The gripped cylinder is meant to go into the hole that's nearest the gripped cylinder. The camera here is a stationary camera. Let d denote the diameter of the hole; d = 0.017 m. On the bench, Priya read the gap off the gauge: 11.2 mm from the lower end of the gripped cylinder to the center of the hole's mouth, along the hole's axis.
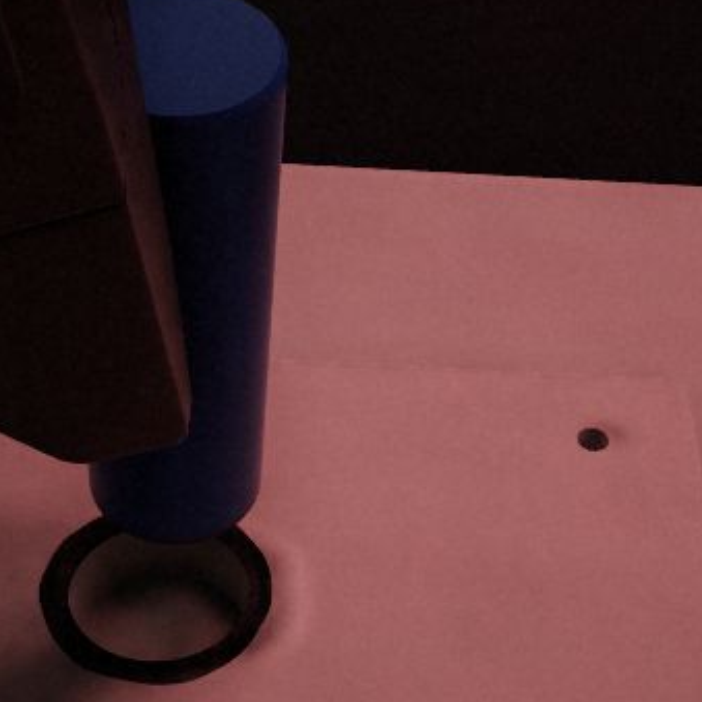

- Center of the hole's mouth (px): (159,587)
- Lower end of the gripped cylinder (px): (175,477)
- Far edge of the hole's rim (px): (156,519)
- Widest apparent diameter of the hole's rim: 182 px
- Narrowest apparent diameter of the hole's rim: 140 px
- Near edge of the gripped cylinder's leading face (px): (178,548)
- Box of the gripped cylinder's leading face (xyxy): [89, 411, 260, 547]
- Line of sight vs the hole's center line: 39°
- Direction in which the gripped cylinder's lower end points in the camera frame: [-0.09, 0.66, 0.75]
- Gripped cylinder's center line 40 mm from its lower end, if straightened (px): (163,115)
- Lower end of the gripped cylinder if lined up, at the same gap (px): (155,509)
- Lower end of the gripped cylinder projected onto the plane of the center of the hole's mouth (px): (178,556)
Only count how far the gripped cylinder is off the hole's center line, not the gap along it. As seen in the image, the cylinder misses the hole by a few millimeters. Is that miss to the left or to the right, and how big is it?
To the right, 2.0 mm
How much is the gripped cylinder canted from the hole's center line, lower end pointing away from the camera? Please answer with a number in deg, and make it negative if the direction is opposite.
6
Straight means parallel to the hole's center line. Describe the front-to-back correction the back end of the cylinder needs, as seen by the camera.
Leaning away from the camera
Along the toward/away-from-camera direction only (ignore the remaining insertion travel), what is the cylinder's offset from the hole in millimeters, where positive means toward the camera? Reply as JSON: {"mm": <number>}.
{"mm": -3.7}
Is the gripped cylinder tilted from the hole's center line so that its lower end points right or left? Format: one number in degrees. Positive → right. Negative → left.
-1
